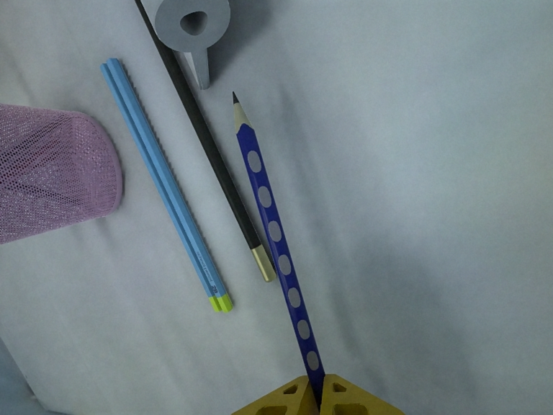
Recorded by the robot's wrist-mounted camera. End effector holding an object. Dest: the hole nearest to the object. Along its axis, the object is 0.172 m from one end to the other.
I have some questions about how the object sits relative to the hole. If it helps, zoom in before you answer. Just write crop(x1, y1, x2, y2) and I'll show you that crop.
crop(80, 0, 330, 250)
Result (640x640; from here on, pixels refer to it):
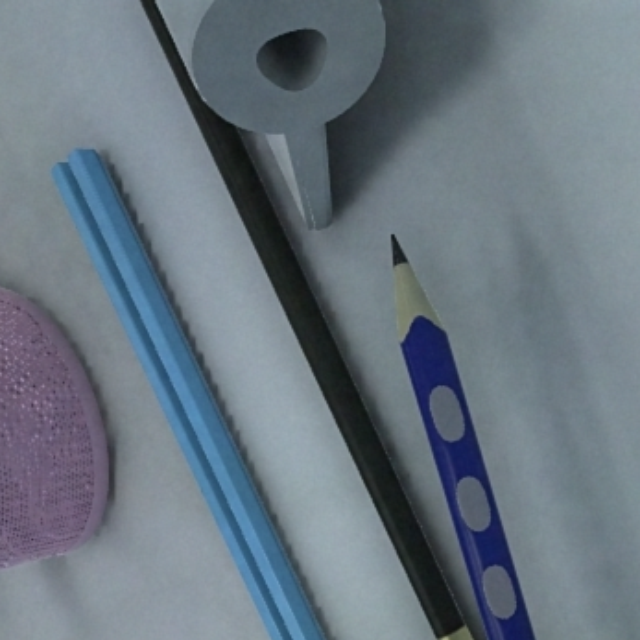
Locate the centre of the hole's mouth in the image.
[294, 60]
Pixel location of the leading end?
[392, 234]
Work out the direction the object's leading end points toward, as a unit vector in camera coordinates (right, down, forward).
[-0.28, -0.96, -0.08]
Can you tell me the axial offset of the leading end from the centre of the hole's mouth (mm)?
21.4 mm
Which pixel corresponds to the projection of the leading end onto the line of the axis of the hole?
[363, 215]
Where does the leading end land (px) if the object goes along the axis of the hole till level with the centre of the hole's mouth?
[330, 95]
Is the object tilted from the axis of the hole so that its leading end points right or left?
Right
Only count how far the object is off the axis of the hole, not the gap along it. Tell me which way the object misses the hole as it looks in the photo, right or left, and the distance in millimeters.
Right, 2.6 millimeters
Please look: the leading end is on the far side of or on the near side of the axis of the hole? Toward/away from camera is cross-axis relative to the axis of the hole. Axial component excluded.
Far side
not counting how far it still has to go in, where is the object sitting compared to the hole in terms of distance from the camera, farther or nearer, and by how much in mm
farther, 8.2 mm
